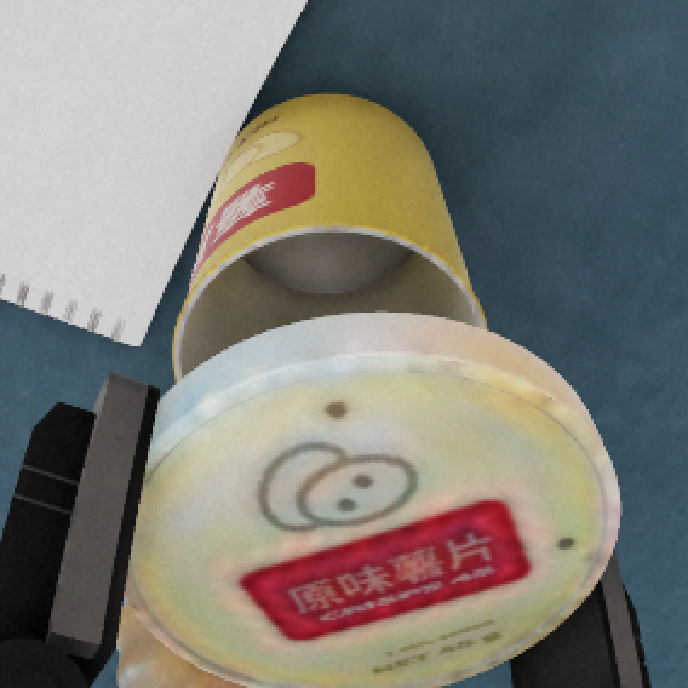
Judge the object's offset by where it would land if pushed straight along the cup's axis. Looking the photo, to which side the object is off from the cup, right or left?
Right

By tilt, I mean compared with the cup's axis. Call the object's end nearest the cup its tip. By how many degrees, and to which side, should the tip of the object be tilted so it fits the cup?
2° to the right

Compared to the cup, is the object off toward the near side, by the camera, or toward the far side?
Toward the near side, 14.9 mm.

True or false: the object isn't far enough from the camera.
True
